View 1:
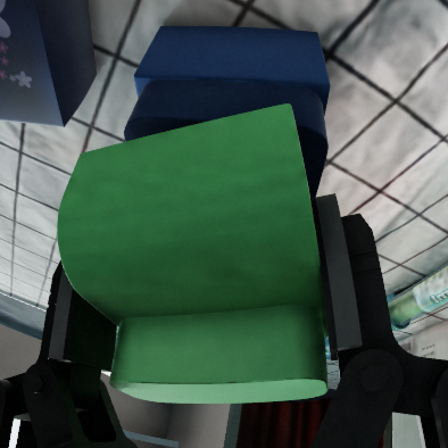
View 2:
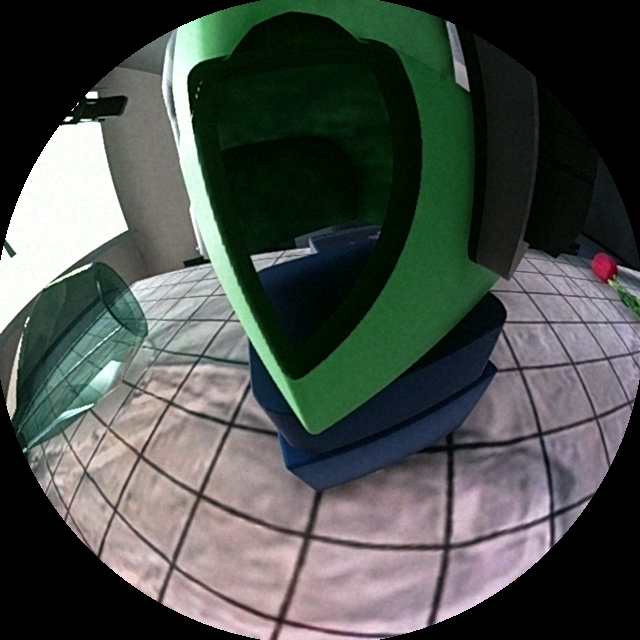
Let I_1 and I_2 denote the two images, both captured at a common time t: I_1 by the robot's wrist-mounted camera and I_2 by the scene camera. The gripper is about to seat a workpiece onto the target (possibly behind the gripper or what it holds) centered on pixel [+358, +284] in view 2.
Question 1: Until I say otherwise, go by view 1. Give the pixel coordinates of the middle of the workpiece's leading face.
[210, 202]

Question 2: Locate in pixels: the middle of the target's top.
[224, 192]

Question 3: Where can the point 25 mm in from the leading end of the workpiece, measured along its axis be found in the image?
[206, 270]

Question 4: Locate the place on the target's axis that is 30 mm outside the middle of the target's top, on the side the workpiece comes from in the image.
[211, 275]

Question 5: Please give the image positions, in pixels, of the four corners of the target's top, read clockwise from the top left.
[117, 115], [335, 129], [301, 248], [149, 234]

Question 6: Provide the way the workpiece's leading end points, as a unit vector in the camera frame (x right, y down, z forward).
[0.08, -0.71, 0.70]

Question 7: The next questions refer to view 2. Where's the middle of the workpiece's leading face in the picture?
[349, 265]

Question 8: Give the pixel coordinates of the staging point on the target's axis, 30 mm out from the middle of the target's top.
[343, 164]

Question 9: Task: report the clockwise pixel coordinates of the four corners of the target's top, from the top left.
[246, 272], [393, 235], [521, 313], [252, 429]

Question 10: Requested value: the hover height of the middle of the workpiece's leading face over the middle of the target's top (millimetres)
4.0

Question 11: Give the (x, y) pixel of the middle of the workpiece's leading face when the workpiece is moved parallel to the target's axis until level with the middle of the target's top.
[351, 278]

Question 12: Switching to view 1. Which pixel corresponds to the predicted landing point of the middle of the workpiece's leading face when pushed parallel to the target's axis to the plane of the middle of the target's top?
[212, 192]

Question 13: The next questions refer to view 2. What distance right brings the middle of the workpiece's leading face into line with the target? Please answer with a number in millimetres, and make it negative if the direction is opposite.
1.8

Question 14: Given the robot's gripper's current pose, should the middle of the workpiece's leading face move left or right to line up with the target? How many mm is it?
1.8 mm right

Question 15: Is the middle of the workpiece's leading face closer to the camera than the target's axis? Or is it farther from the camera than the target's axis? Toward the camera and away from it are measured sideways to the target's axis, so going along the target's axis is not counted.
farther

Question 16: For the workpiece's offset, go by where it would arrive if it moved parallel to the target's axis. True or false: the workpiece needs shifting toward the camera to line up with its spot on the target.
True

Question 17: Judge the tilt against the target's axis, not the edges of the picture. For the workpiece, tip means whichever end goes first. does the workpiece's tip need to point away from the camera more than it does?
no

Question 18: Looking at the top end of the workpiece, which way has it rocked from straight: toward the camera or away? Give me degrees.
Toward the camera, 4.0°

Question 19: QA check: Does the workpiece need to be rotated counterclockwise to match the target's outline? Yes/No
No

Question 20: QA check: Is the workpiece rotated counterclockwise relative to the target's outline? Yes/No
Yes

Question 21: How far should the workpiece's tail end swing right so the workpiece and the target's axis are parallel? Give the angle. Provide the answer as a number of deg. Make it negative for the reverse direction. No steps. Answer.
-3.9
